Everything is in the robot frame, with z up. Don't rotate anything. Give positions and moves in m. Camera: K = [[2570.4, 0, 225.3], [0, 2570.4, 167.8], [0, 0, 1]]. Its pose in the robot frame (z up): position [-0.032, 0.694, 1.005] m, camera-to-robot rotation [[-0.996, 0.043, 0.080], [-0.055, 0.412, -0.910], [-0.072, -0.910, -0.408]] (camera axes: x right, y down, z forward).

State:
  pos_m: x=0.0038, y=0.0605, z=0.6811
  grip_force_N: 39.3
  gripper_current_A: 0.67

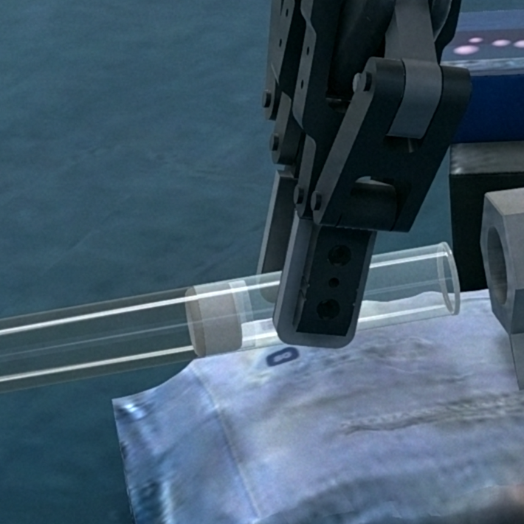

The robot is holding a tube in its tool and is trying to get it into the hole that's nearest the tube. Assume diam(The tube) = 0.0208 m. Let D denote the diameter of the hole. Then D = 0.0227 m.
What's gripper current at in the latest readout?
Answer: 0.67 A
